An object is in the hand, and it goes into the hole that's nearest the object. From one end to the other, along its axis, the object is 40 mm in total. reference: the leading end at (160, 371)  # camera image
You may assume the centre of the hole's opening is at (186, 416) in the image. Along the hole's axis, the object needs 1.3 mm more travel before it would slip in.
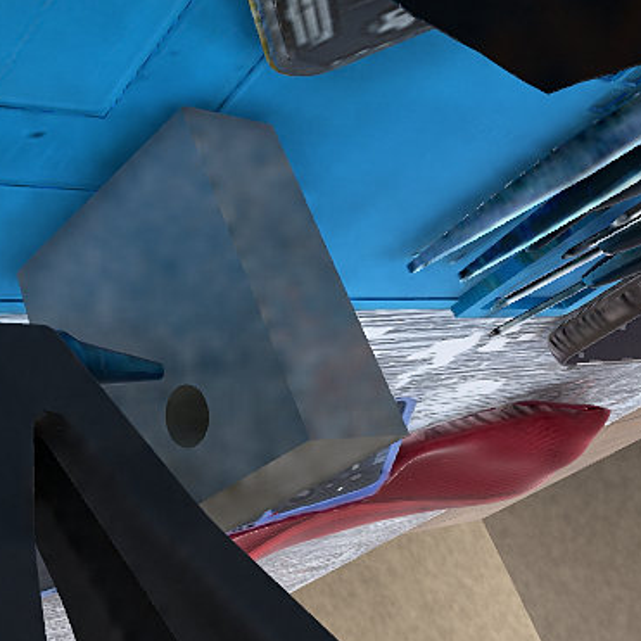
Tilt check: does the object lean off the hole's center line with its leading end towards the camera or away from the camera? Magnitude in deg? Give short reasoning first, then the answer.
If it were straight, the object would be seen about 49° from end-on
It's seen about 51° from end-on
Its tail end leans 51 - 49 = 2° away from the camera, so its leading end points towards the camera
=> 2° towards

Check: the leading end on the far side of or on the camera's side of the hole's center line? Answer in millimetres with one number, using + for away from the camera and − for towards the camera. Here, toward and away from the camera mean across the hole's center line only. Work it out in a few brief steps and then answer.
Leading end at (160, 371), hole at (186, 416)
Gap along the axis ≈ 1.3 mm
Pushed straight in, it lands at (167, 372)
Its miss has a component of 18.2 px away from the camera
Scale that way ≈ 4.41 px/mm
Offset = 18.2 / 4.41 = 4.1 mm
=> 4.1
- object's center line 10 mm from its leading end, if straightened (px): (109, 371)
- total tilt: 4°
